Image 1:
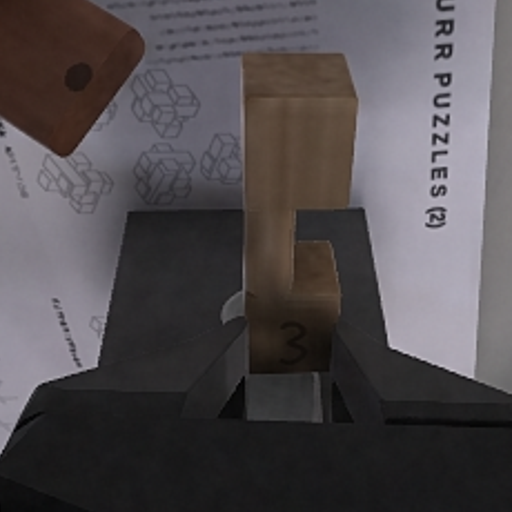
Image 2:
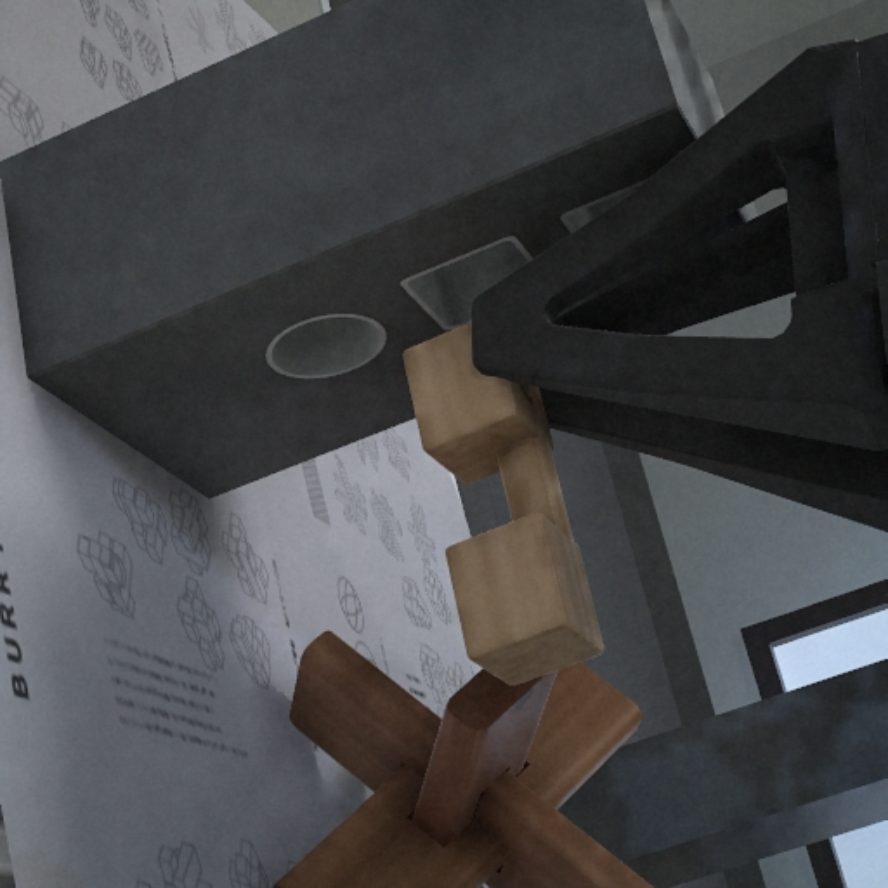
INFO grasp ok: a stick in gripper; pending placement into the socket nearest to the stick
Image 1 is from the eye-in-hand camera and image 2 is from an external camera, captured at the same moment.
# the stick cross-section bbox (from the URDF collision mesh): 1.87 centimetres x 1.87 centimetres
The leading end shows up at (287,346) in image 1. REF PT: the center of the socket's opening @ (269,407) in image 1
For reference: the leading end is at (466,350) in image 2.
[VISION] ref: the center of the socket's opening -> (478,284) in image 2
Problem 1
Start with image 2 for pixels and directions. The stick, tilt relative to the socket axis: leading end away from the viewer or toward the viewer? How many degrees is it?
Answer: Away, 1°
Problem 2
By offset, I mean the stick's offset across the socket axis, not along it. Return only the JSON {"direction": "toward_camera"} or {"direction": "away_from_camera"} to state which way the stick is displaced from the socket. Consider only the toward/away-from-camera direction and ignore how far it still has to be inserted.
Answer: {"direction": "toward_camera"}
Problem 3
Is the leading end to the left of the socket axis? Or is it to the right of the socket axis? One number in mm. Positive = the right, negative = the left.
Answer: -5
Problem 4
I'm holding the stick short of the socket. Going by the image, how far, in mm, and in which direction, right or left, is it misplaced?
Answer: 5 mm, left
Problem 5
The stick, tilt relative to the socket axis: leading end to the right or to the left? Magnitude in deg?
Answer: Right, 1°
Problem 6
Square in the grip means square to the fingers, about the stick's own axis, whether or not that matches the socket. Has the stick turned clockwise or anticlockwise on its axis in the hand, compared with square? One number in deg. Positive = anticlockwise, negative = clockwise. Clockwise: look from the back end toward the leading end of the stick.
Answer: 6
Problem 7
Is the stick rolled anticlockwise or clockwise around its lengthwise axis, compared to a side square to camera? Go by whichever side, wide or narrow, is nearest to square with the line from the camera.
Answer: Anticlockwise
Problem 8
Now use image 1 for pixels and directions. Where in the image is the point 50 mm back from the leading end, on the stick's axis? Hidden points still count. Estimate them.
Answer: (295,137)
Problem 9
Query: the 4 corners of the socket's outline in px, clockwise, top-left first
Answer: (223,374), (314,373), (319,441), (220,444)
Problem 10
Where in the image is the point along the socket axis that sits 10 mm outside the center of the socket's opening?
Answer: (268,375)
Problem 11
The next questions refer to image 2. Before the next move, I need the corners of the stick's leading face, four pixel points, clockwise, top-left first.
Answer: (399,349), (490,310), (531,351), (443,388)
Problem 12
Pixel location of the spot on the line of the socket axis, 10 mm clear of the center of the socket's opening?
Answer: (490,329)
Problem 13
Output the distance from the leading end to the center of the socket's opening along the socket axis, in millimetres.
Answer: 15 mm
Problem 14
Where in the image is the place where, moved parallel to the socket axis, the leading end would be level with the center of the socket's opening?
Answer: (450,283)
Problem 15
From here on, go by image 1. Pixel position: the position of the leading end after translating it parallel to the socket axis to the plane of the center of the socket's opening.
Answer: (287,393)
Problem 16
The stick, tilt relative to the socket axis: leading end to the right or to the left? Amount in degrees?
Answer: Left, 1°
